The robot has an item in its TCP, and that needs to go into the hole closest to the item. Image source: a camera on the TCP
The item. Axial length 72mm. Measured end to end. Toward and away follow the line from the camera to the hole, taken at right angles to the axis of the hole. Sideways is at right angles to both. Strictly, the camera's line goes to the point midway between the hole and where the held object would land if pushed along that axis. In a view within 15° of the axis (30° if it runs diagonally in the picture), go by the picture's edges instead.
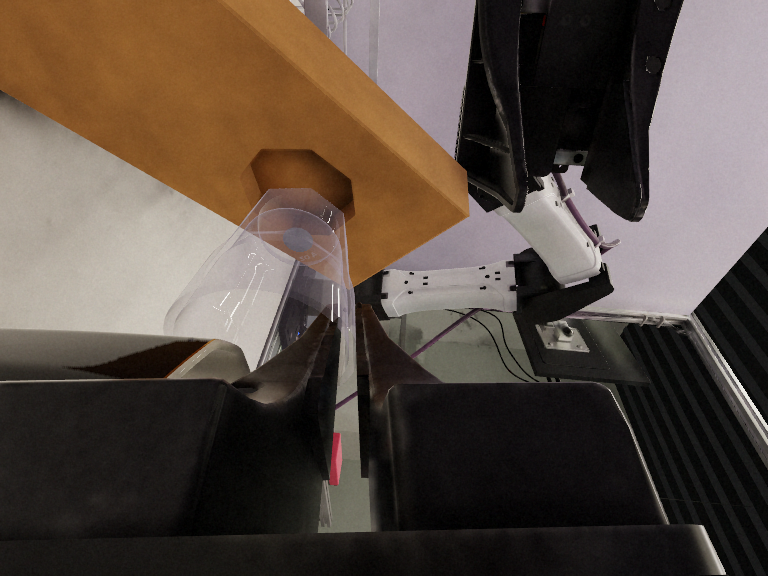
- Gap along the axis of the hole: 7 mm
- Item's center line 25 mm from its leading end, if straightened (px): (287, 271)
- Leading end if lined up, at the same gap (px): (295, 207)
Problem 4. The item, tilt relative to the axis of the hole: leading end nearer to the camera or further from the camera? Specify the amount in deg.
12° further
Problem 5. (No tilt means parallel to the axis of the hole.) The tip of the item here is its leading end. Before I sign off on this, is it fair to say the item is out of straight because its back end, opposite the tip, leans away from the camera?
No
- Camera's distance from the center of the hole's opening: 18.8 cm
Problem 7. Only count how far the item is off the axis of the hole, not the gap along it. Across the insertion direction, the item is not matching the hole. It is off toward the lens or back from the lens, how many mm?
Back from the lens, 13 mm.
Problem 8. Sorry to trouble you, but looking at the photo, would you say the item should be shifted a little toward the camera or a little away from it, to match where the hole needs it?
toward
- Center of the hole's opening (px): (299, 196)
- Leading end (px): (299, 230)
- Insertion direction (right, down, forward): [0.08, -0.81, 0.58]
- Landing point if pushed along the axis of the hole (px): (302, 219)
